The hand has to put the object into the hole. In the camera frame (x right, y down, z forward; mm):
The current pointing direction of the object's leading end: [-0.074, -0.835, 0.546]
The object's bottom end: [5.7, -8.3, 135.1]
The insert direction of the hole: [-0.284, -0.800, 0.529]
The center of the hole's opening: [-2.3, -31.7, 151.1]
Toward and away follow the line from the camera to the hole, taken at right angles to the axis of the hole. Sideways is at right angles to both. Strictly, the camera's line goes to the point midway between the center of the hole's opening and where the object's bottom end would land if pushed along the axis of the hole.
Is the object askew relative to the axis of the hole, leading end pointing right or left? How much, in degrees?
12 degrees right

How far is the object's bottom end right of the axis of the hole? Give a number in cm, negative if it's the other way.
0.0

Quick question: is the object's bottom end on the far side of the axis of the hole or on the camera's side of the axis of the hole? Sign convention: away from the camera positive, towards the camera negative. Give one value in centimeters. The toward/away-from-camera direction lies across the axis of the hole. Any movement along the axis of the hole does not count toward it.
0.0
